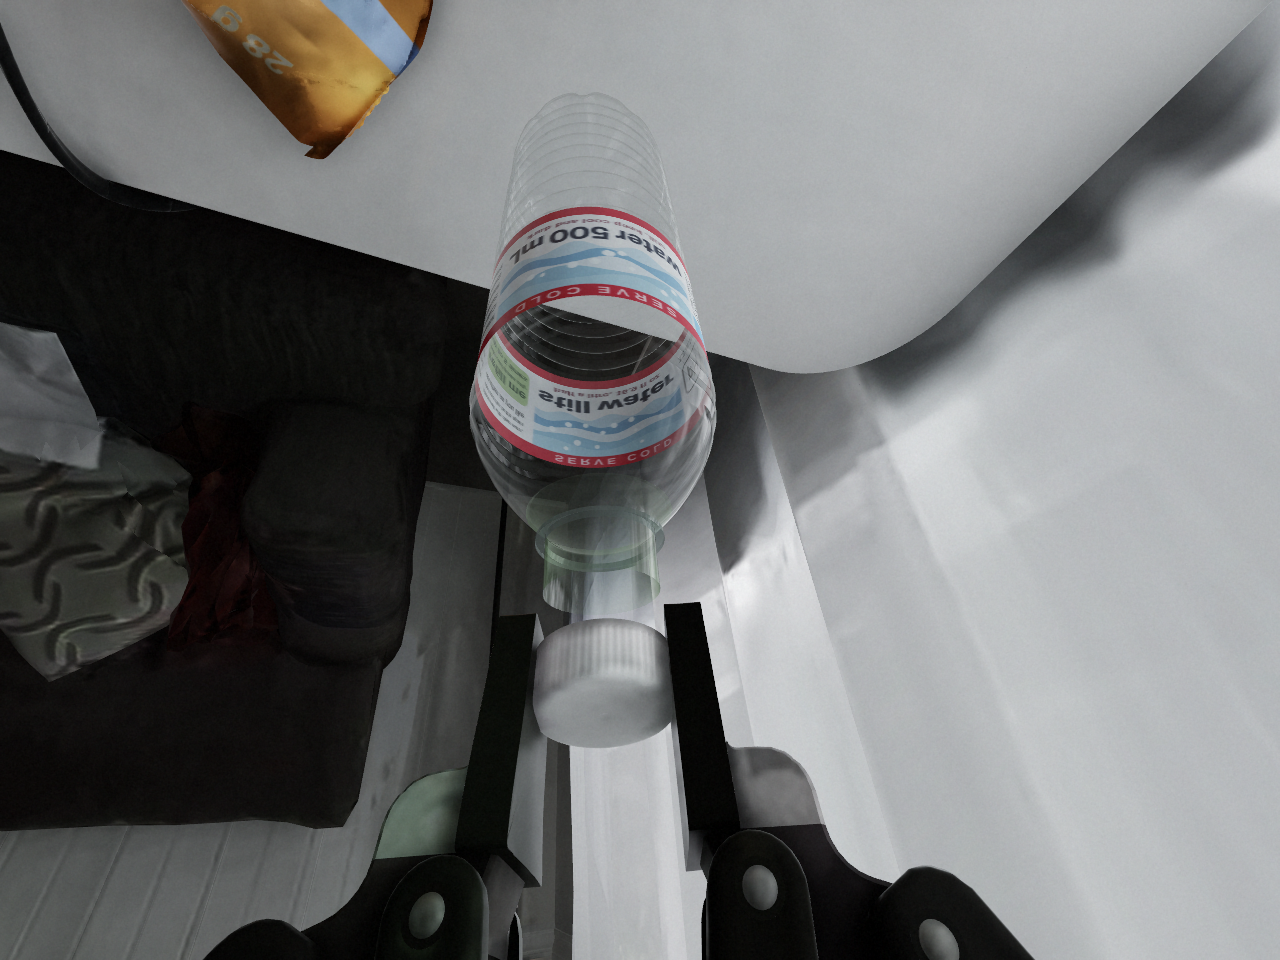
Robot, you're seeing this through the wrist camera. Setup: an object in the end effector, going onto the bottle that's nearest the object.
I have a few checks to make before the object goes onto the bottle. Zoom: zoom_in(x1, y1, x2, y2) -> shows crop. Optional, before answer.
zoom_in(460, 410, 840, 790)
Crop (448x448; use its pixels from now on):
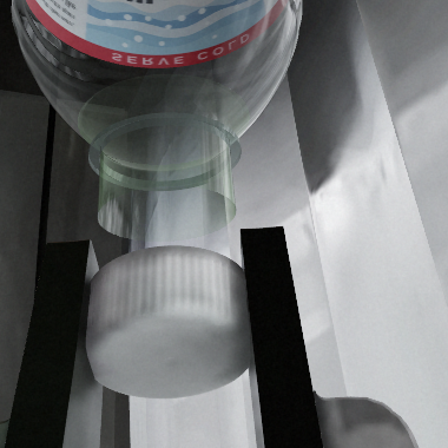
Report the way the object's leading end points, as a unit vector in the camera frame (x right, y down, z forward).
[-0.07, -0.62, 0.78]
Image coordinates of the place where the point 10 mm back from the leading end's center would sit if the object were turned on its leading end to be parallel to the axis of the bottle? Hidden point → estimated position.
(172, 360)
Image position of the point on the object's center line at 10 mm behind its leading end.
(170, 354)
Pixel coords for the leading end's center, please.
(169, 295)
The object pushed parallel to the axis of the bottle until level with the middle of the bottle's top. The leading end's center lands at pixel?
(165, 170)
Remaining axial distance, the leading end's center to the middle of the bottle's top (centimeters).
2.32 cm
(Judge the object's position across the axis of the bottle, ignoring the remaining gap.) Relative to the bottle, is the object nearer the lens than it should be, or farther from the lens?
Farther
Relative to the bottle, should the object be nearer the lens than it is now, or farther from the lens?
Nearer
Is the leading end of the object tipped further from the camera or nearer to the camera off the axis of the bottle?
further
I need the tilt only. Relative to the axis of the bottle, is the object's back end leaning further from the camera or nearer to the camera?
nearer
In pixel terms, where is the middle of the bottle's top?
(165, 159)
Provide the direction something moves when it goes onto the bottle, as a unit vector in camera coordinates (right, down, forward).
[-0.08, -0.81, 0.58]
